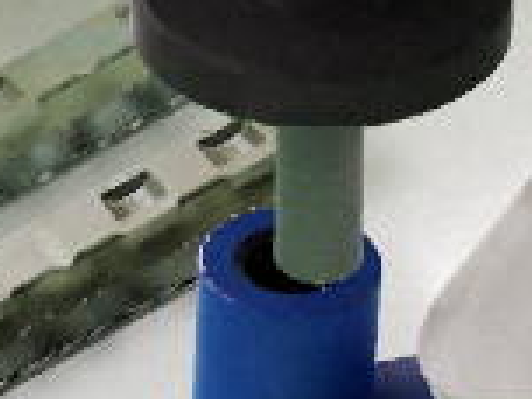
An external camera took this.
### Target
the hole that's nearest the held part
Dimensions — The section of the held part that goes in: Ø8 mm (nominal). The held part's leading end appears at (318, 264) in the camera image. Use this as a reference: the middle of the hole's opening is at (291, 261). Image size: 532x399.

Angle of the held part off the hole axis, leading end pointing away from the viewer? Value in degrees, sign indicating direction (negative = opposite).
-2
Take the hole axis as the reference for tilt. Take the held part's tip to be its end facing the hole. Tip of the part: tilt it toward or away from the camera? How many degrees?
Away, 2°
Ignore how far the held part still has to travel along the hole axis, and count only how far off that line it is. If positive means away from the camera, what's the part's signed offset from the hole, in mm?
-5 mm
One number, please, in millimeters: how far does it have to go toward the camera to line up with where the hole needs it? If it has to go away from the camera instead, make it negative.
-5 mm
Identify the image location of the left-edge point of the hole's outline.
(243, 259)
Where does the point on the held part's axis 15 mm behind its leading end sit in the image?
(320, 126)
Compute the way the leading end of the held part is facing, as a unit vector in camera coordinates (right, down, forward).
[0.00, 0.84, 0.54]
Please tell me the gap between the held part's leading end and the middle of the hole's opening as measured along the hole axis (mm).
3
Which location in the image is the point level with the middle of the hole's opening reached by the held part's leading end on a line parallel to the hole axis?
(318, 292)
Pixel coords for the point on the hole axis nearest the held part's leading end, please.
(292, 234)
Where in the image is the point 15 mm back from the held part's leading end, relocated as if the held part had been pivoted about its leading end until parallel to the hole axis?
(322, 129)
